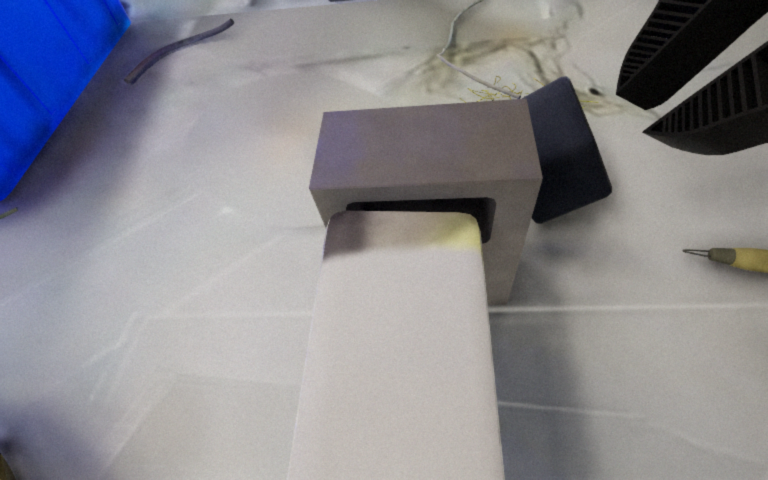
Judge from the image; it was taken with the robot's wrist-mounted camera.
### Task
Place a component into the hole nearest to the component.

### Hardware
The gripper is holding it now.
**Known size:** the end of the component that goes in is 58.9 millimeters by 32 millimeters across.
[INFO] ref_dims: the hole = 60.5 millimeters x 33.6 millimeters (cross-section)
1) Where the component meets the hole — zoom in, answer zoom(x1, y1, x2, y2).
zoom(110, 50, 530, 470)
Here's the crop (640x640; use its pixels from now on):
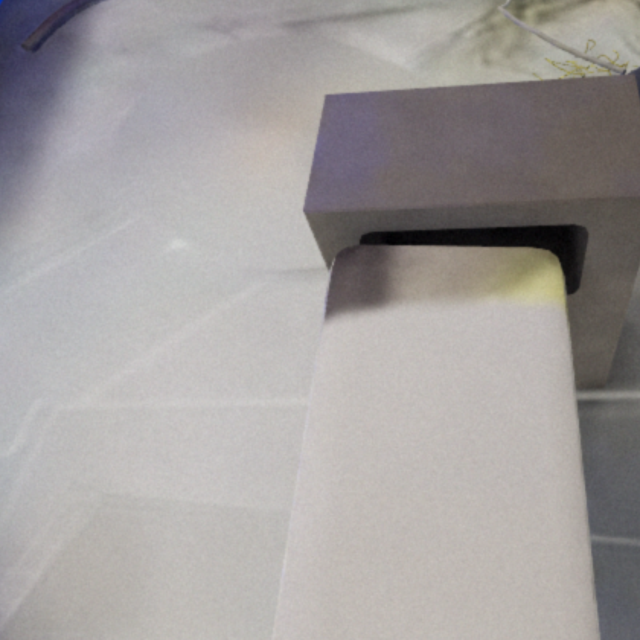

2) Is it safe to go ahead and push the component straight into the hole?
No. Turn the component 5.9° anticlockwise, as seen from its tail end. Move the component 7 mm to the right and 3 mm away from the viewer. Then guide it straight in.

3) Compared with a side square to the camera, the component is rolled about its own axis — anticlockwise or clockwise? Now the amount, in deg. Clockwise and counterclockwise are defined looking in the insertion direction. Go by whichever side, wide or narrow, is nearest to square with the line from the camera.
clockwise, 0.2°

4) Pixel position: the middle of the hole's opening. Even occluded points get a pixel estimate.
(473,265)

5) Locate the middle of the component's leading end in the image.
(446,275)

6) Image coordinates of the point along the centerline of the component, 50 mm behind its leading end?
(442,454)

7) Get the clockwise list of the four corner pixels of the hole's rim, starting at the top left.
(355,232), (590,223), (579,295), (377,300)

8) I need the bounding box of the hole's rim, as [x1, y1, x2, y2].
[355, 223, 590, 300]

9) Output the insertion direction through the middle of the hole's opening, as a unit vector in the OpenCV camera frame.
[0.05, -0.84, 0.54]

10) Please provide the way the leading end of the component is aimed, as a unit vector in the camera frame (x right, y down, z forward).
[0.04, -0.83, 0.55]

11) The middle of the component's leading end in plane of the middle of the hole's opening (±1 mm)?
no

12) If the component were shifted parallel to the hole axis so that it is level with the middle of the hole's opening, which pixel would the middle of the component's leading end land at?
(446,258)

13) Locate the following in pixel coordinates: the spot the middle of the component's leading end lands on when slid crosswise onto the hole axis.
(473,282)
